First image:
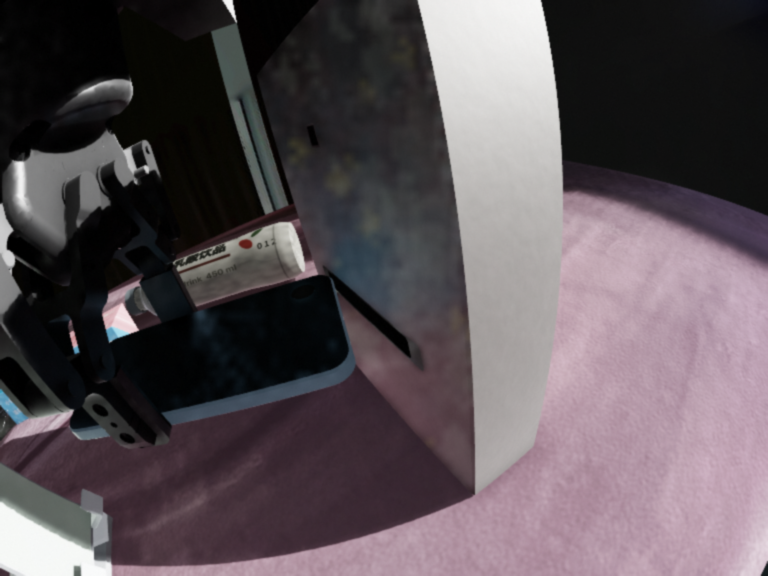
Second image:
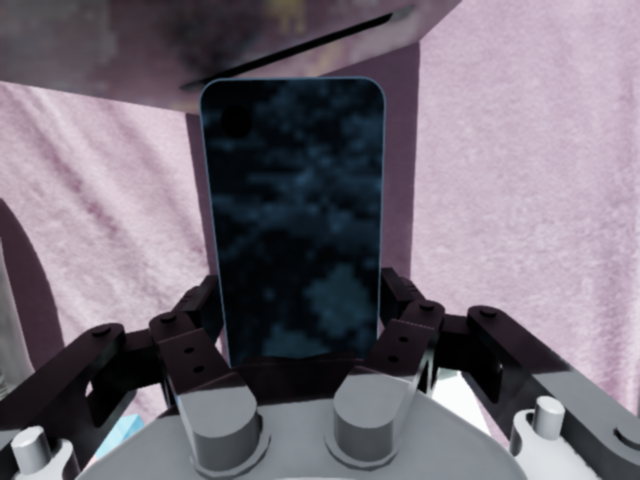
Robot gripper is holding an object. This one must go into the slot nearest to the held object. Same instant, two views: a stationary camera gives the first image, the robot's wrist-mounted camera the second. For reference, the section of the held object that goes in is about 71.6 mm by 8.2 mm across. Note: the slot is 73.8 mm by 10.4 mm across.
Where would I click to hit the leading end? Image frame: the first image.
(342, 314)
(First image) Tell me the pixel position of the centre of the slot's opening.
(361, 307)
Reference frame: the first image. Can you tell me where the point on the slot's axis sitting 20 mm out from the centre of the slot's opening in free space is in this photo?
(320, 327)
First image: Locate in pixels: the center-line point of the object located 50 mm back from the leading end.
(237, 345)
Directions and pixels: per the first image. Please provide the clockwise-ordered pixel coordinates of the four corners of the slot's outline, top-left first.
(327, 269), (406, 338), (411, 359), (333, 286)
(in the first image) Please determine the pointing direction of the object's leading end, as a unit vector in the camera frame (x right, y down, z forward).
[0.95, -0.28, 0.13]
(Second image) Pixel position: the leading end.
(292, 78)
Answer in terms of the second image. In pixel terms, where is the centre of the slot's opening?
(293, 51)
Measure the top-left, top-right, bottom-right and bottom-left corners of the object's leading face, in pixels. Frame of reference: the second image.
(207, 77), (373, 74), (369, 79), (213, 81)
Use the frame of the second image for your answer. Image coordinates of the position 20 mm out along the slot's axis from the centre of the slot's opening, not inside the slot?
(310, 106)
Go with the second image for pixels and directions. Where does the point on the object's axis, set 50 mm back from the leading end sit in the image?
(297, 207)
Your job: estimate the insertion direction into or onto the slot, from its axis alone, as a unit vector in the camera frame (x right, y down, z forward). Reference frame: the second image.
[-0.30, -0.91, -0.29]
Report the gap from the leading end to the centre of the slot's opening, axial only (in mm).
8 mm
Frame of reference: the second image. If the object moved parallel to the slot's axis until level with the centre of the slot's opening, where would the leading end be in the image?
(284, 55)
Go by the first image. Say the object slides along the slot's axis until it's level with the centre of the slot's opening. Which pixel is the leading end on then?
(358, 306)
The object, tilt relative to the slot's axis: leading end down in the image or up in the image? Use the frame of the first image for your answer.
down
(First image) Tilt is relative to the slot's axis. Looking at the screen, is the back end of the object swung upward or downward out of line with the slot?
upward
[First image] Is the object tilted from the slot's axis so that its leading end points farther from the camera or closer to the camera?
closer
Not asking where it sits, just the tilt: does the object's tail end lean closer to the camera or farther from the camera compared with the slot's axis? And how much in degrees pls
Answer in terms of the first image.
farther, 12.2°
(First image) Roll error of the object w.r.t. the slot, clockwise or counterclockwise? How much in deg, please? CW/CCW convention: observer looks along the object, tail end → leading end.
clockwise, 3.0°
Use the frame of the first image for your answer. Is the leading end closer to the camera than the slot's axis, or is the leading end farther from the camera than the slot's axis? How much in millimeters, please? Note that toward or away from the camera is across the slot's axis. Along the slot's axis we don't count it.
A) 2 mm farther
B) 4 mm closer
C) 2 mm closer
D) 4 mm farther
D
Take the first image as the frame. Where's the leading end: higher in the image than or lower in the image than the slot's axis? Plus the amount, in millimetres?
higher, 1 mm
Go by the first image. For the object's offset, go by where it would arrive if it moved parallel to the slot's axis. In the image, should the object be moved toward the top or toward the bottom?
Bottom
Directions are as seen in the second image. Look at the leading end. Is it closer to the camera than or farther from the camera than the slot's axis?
farther
